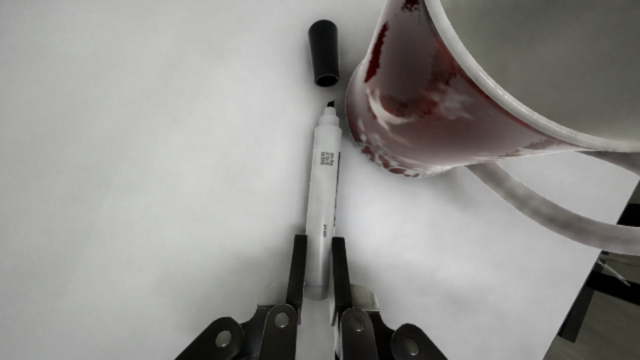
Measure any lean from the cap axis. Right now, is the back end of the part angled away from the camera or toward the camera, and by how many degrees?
Toward the camera, 6.3 degrees
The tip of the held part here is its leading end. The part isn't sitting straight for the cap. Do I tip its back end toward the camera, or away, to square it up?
Away
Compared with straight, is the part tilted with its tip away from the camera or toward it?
It's tilted with its tip away from the camera.
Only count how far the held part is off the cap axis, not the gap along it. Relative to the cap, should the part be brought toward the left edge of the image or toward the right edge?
It should be brought toward the left edge.
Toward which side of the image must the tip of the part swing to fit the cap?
Left
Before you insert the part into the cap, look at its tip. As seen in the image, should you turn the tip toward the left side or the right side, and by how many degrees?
The left side, 8.4 degrees
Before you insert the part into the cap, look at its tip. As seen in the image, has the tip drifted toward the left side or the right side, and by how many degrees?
The right side, 8.4 degrees
